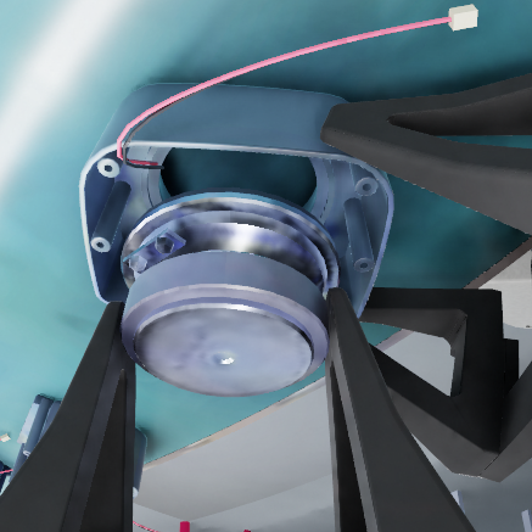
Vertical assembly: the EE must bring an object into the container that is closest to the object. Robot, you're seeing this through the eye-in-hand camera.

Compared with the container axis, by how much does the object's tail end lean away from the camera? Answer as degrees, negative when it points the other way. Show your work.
Leading end at (230,267)
20 mm back along its center line: (224,335)
If it were straight, that would be at (224,331)
The difference has a component of 4.3 px away from the camera
At about 2.76 px/mm, that's 4.3 / 2.76 = 1.6 mm
Its tail end leans asin(1.6 / 20) = 5° that way, so its leading end points toward the camera
Final answer: 5
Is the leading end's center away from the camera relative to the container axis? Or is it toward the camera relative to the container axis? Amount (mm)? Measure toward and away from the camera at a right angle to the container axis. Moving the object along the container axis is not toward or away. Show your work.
Leading end at (230,267), container at (232,243)
Gap along the axis ≈ 8.7 mm
Pushed straight in, it lands at (232,243)
Its miss has a component of 0.2 px toward the camera
Scale that way ≈ 2.86 px/mm
Offset = 0.2 / 2.86 = 0.1 mm
Final answer: Toward, 0.1 mm
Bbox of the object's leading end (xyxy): [125, 187, 338, 326]
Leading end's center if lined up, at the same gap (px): (230,267)
